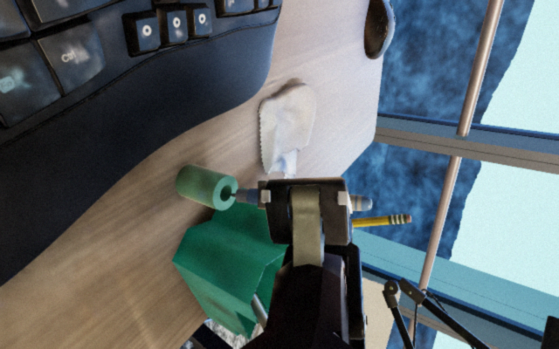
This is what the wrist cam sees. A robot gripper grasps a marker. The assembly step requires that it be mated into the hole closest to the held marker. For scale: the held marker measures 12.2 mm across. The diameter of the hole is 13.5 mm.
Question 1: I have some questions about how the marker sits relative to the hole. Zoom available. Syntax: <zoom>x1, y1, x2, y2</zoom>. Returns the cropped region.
<zoom>200, 150, 300, 250</zoom>
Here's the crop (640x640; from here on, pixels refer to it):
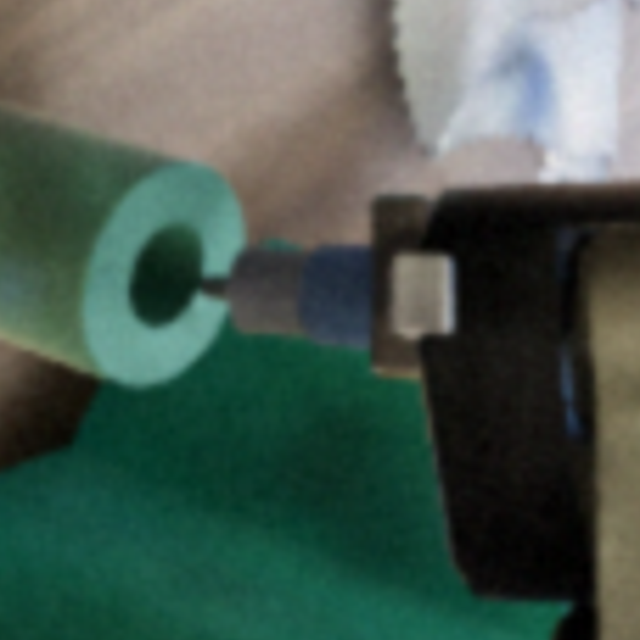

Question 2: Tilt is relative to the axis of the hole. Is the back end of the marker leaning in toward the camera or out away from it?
away

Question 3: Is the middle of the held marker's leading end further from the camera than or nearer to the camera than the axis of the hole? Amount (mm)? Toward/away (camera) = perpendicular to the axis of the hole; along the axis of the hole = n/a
Nearer, 1.6 mm

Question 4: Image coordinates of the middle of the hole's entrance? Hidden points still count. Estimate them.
(167, 275)

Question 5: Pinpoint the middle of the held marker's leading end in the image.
(200, 286)

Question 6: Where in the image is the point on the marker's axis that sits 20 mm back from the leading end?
(350, 295)

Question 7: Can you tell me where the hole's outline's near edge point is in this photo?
(134, 263)

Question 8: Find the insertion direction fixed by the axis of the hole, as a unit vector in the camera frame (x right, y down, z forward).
[-0.83, -0.23, 0.50]

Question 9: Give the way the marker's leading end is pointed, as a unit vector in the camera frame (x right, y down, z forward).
[-0.94, -0.03, 0.35]

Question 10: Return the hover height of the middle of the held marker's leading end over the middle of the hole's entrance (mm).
6.5 mm

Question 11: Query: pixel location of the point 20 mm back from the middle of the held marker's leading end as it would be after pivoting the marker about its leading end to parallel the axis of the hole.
(330, 331)

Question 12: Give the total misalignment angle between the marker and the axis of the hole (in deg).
16°
